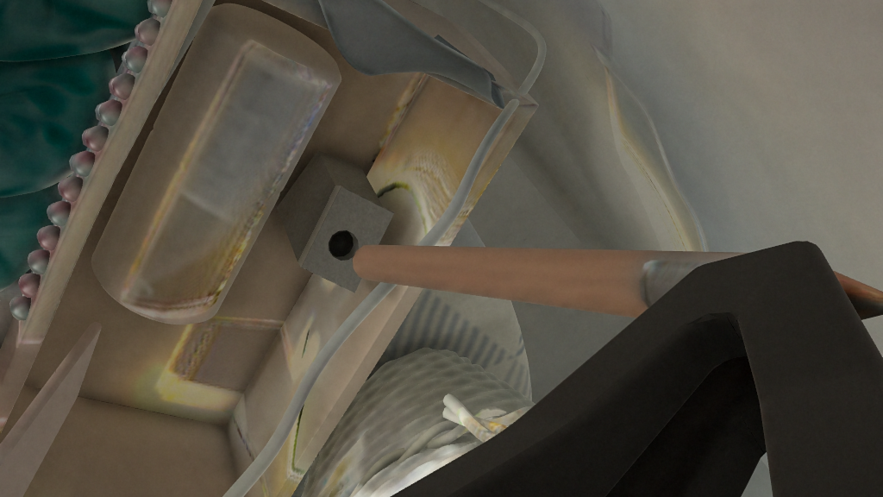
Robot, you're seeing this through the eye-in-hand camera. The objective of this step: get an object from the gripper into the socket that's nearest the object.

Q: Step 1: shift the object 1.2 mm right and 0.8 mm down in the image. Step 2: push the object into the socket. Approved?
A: Not yet. Tilt the object's rear end 10 deg left and 3 deg down in the image, pivoting on its leading end. Then make that move, and slide it straight in.
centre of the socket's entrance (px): [343, 245]
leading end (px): [369, 262]
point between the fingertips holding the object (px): [774, 294]
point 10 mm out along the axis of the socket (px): [346, 247]
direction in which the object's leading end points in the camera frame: [-0.36, -0.01, 0.93]
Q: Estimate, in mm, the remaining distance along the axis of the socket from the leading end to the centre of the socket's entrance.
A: Unclear from nearly end-on: about 64 to 100 mm. A side view would settle it.
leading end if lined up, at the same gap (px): [374, 265]
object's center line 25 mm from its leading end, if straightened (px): [382, 270]
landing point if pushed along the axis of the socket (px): [340, 243]
